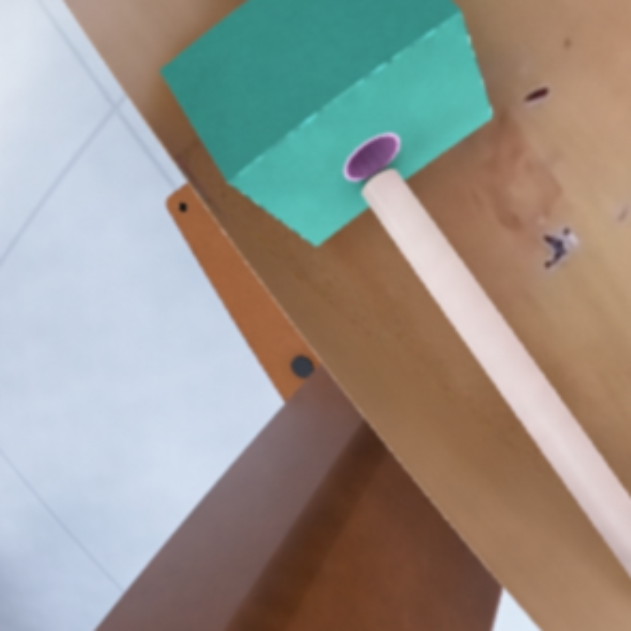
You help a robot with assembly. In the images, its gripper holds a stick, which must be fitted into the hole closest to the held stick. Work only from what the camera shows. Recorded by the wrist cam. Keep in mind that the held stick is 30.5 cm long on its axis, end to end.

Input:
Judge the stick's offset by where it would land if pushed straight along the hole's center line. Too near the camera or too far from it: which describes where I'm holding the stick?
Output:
Too far from it.
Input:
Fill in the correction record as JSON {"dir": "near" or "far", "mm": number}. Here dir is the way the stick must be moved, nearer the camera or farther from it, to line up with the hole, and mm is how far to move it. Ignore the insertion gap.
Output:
{"dir": "near", "mm": 8.7}
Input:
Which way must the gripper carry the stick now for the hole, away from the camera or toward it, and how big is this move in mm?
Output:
Toward the camera, 8.7 mm.
